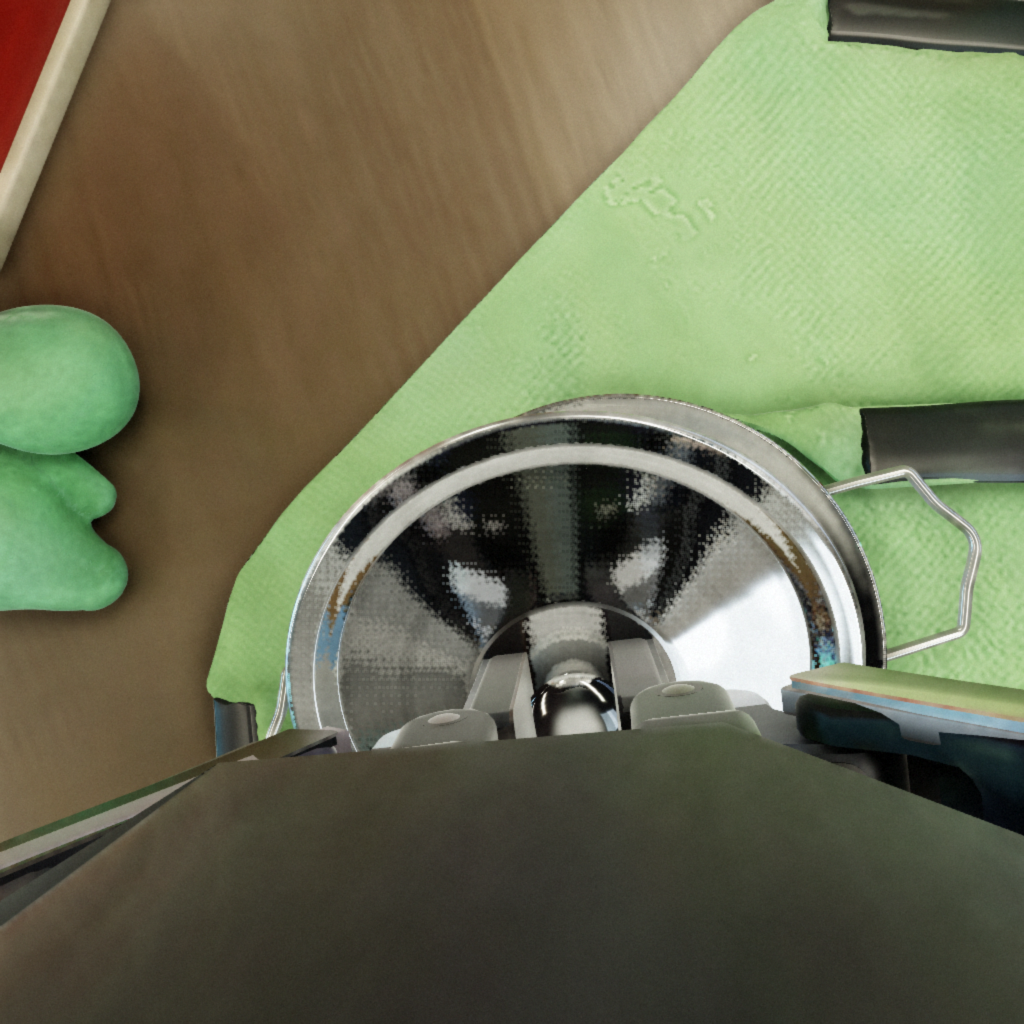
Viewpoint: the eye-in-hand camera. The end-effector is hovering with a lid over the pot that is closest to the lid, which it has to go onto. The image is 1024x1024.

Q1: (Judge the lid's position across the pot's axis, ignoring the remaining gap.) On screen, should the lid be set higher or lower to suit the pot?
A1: higher

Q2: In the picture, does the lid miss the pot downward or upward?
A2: It misses downward in the picture.

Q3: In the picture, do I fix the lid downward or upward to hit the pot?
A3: Fix it upward in the picture.

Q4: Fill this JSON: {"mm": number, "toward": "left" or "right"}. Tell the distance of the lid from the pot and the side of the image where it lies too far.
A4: {"mm": 10.0, "toward": "left"}

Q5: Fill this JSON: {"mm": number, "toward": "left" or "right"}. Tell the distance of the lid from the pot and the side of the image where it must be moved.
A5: {"mm": 10.0, "toward": "right"}

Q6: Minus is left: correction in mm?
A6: 10.0 mm

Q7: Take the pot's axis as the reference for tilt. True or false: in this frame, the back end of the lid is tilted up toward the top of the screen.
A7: False

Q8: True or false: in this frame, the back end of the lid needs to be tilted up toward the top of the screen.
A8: True
